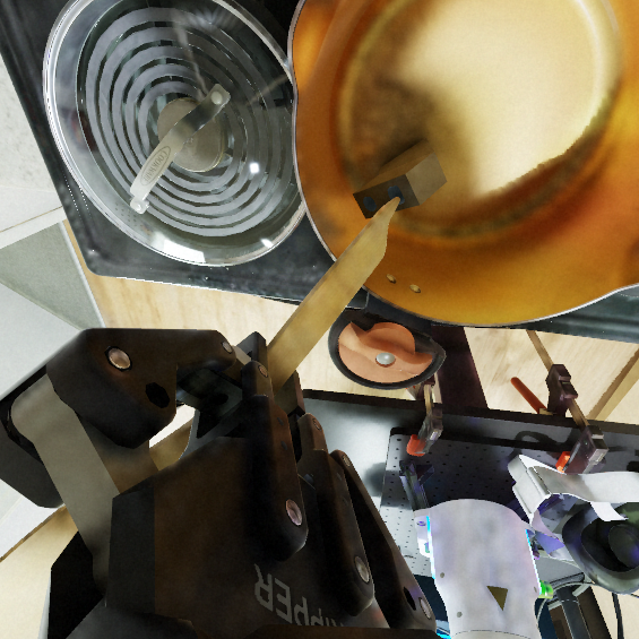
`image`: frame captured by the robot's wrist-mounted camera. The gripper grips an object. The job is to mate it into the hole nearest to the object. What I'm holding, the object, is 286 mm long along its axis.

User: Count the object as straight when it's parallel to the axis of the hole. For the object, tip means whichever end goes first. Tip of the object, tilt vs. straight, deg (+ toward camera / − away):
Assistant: -4.9°

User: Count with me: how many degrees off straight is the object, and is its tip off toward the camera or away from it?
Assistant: 4.9 degrees, away from the camera.

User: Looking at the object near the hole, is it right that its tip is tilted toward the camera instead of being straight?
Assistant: No

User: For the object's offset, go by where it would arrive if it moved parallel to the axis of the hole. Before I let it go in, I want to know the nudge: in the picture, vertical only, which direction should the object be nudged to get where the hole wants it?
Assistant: Up

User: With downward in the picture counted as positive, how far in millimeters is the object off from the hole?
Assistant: +2.5 mm

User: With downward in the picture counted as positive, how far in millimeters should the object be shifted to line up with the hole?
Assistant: -2.5 mm

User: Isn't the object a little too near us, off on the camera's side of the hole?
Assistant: Yes

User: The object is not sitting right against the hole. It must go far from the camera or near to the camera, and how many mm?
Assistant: Far from the camera, by 4.3 mm.

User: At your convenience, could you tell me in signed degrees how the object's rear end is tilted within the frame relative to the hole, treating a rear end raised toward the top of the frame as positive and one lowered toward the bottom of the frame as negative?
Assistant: -7.6°

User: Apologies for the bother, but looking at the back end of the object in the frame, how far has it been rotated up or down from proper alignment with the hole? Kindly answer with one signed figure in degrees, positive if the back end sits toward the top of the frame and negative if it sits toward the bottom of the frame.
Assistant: -7.6°

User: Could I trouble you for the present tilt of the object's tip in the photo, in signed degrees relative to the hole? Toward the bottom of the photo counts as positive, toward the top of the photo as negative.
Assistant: -7.6°
